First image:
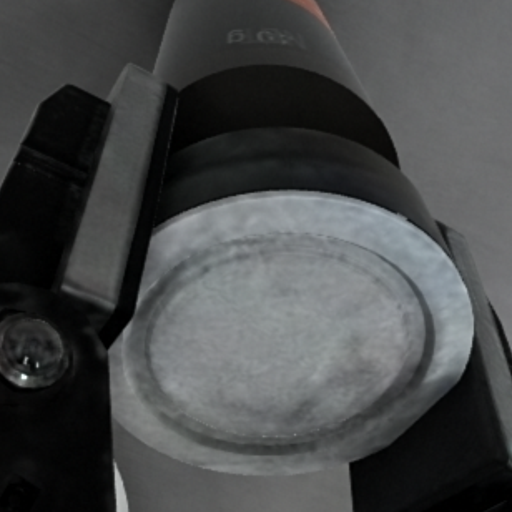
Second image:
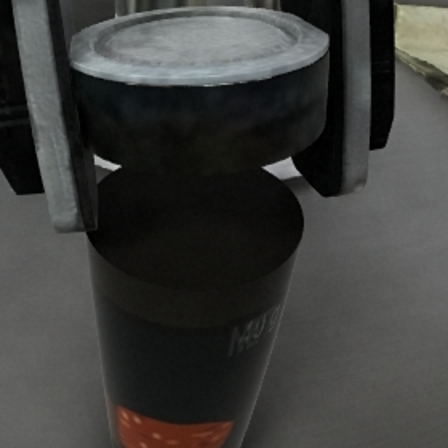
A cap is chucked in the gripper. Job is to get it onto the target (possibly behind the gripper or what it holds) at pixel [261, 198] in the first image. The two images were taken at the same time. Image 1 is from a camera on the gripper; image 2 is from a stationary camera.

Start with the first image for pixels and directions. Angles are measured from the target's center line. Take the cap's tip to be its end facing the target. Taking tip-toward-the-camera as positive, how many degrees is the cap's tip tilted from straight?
5 degrees

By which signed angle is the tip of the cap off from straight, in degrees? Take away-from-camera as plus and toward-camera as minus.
-5°

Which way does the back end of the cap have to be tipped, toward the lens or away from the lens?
Toward the lens
